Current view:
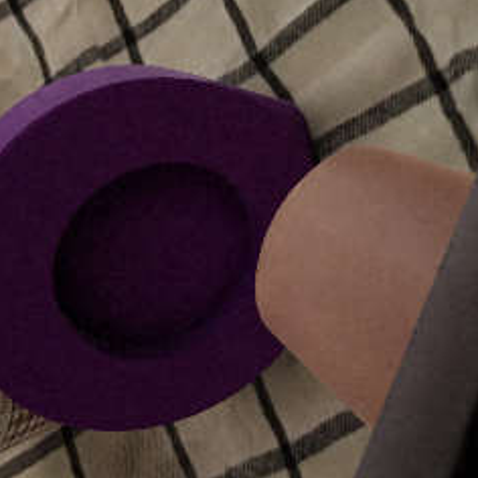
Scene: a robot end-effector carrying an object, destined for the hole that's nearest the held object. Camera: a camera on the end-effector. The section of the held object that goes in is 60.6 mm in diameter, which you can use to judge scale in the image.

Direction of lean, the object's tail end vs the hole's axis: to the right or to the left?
Right
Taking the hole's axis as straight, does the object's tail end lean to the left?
No
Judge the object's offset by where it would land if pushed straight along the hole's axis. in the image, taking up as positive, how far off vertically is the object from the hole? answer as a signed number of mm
+12.9 mm
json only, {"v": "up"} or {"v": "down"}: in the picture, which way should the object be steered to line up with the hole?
{"v": "down"}
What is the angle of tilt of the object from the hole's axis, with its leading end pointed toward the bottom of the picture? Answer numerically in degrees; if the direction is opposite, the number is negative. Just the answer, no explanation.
-9
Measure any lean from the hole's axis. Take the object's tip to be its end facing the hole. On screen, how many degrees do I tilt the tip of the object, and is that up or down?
9°, down
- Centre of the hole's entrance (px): (167, 264)
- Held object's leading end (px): (336, 243)
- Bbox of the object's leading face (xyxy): [251, 143, 406, 338]
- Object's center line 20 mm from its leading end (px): (390, 274)
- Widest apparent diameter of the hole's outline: 220 px
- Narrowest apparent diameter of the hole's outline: 187 px
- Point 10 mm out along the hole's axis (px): (177, 276)
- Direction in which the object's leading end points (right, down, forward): [-0.73, -0.37, 0.57]
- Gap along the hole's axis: 41.0 mm
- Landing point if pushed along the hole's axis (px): (272, 202)
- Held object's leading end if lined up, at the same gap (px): (217, 320)
